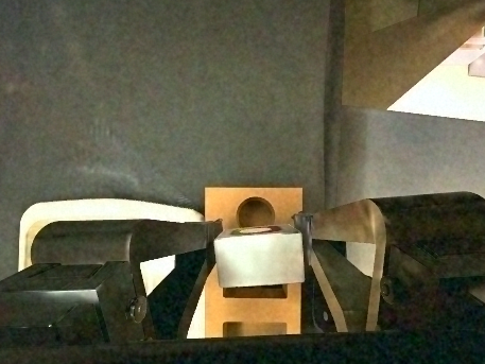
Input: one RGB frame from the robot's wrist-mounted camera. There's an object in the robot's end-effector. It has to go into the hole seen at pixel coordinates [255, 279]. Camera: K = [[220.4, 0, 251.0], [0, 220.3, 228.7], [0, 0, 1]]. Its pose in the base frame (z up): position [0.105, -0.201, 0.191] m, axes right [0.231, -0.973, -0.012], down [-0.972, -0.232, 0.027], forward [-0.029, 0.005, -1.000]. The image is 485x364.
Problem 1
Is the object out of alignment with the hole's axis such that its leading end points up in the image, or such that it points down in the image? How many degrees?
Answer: 6° up

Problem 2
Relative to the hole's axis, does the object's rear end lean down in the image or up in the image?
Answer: Down

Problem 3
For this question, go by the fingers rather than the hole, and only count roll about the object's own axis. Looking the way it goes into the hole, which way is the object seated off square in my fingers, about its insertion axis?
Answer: Counterclockwise

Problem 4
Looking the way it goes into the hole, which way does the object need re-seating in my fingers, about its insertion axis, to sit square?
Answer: Clockwise

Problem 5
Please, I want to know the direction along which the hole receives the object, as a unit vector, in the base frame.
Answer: [0.00, 0.00, -1.00]

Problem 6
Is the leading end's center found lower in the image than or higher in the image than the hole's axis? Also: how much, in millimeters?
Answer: 23 mm higher

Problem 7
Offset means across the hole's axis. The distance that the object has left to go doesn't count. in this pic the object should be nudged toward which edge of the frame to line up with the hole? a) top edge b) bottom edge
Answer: b

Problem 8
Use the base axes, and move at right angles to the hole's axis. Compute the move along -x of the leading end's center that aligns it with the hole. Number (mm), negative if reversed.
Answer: 22

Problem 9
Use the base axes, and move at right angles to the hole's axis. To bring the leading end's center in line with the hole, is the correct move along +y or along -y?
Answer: -y

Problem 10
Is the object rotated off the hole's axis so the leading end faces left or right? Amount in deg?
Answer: 1° right

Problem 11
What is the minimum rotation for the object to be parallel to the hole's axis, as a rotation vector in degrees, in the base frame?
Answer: [-1, 6, 0]

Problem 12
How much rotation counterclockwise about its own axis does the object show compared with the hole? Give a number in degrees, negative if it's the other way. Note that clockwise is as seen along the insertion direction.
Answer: 5

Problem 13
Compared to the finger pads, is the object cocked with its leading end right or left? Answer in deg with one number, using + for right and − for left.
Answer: 0

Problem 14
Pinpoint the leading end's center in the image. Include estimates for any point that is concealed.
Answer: x=258, y=244

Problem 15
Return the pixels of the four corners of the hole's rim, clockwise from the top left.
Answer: x=222, y=259, x=287, y=260, x=287, y=298, x=222, y=298

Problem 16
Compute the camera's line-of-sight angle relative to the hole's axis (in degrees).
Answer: 14

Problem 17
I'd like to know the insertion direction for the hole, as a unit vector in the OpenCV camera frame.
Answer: [0.01, -0.03, 1.00]

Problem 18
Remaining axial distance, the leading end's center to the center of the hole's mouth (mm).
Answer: Can't tell exactly from nearly end-on: roughly 0 to 14 mm. A side view would settle it.

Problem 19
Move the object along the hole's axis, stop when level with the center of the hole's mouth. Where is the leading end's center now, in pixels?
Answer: x=257, y=242
